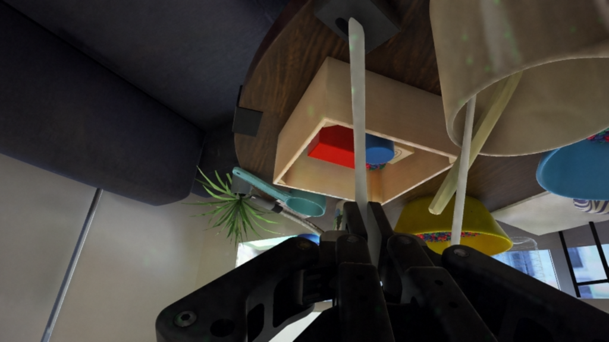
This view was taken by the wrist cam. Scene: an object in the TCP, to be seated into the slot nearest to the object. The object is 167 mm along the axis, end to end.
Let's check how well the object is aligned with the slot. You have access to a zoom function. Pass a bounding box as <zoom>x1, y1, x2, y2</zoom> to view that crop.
<zoom>290, 0, 420, 130</zoom>
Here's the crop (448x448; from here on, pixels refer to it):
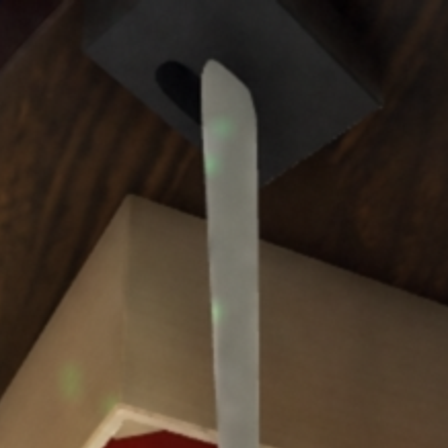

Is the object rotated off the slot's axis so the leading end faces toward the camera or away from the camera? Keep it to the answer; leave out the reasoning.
toward

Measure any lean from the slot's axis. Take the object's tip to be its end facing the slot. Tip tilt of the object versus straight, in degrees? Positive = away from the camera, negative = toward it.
-4°

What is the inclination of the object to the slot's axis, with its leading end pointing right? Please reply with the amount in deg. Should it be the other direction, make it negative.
-1

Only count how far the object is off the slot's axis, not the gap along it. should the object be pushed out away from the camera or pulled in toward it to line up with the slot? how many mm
pushed out away from the camera, 8.1 mm

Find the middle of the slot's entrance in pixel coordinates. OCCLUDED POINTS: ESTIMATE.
[193, 96]

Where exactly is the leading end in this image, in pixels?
[228, 79]

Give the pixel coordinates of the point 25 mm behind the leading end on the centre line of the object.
[231, 182]

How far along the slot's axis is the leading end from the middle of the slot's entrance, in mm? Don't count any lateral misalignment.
5.4 mm

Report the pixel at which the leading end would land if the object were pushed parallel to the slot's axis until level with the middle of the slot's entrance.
[228, 59]
